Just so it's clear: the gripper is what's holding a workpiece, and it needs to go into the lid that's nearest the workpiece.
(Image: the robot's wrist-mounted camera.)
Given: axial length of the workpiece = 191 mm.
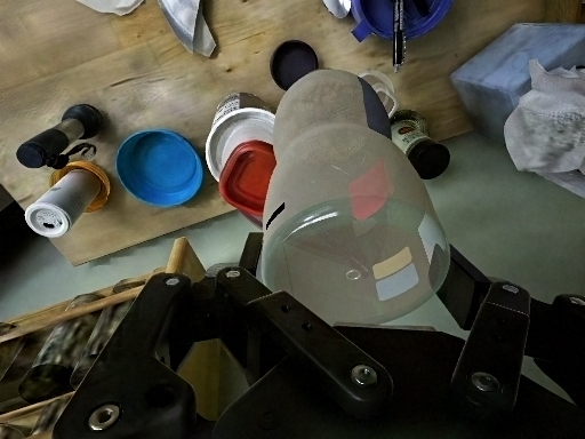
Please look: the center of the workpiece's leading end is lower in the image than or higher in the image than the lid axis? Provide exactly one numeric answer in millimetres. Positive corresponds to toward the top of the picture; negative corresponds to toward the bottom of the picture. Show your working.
Leading end at [324, 102], lid at [294, 67]
Gap along the axis ≈ 193.4 mm
Pushed straight in, it lands at [293, 72]
Its miss has a component of 4.6 px toward the bottom of the picture
Scale that way ≈ 0.81 px/mm
Offset = 4.6 / 0.81 = 5.7 mm
So: -5.7
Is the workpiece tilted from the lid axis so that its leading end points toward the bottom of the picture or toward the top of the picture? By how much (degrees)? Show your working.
Leading end at [324, 102]
50 mm back along its center line: [328, 130]
If it were straight, that would be at [339, 117]
The difference has a component of 12.9 px toward the bottom of the picture
At about 1.37 px/mm, that's 12.9 / 1.37 = 9.4 mm
Its tail end leans asin(9.4 / 50) = 11° that way, so its leading end points toward the top of the picture
So: Up, 11°
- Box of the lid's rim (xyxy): [272, 42, 316, 90]
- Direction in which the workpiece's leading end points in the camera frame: [0.01, -0.67, 0.74]
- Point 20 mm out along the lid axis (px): [296, 69]
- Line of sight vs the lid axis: 10°
